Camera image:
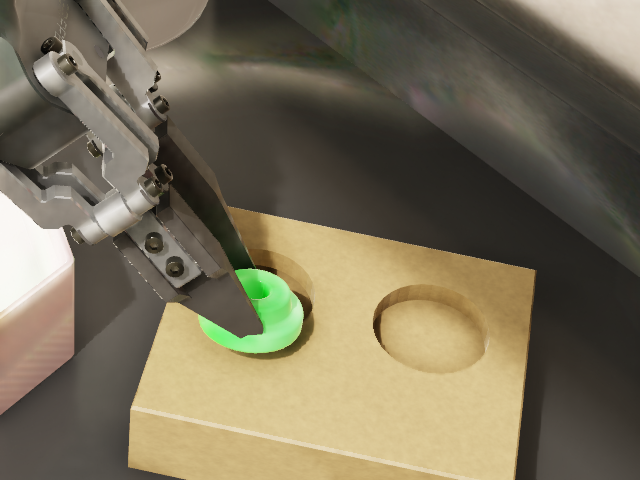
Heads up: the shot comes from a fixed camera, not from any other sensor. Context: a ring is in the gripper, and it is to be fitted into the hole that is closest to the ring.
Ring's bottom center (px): (249, 322)
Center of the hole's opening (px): (256, 291)
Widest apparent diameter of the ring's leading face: 104 px
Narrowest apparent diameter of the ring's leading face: 61 px
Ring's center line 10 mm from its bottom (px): (253, 296)
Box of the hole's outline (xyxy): [198, 249, 315, 335]
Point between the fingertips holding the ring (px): (258, 306)
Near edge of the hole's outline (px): (251, 335)
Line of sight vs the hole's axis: 43°
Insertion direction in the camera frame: [-0.11, 0.70, 0.71]
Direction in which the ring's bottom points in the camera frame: [-0.14, 0.83, 0.54]
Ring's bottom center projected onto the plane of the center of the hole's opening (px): (248, 333)
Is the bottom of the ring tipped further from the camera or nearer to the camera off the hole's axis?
Nearer
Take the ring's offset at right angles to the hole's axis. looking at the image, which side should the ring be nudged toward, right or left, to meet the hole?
right
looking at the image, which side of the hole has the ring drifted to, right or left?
left
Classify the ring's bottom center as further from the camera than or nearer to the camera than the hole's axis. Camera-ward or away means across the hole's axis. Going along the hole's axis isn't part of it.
Nearer
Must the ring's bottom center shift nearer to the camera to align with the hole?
No
